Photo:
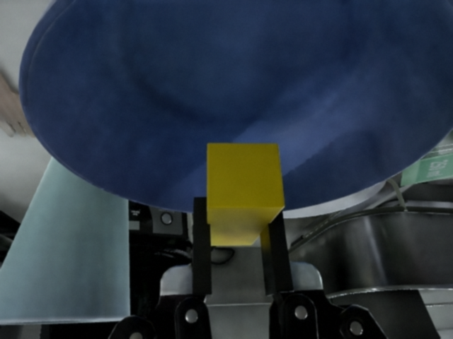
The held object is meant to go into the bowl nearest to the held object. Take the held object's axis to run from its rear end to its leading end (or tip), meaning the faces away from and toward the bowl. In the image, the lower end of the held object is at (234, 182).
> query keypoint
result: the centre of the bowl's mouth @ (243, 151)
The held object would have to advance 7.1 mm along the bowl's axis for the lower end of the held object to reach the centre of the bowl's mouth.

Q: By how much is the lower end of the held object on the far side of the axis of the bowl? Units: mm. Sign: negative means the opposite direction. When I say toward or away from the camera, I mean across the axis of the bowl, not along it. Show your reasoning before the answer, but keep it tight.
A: Leading end at (234, 182), bowl at (243, 151)
Gap along the axis ≈ 7.1 mm
Pushed straight in, it lands at (233, 169)
Its miss has a component of 16.8 px away from the camera
Scale that way ≈ 1.03 px/mm
Offset = 16.8 / 1.03 = 16.3 mm
Answer: 16.3
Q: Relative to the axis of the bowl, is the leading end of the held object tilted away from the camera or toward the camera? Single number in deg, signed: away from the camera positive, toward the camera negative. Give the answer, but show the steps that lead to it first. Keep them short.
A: Leading end at (234, 182)
20 mm back along its center line: (235, 222)
If it were straight, that would be at (236, 221)
The difference has a component of 1.0 px away from the camera
At about 0.66 px/mm, that's 1.0 / 0.66 = 1.5 mm
Its rear end leans asin(1.5 / 20) = 4° that way, so its leading end points toward the camera
Answer: -4
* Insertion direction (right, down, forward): [-0.04, -0.89, 0.46]
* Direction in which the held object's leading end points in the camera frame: [-0.02, -0.92, 0.39]
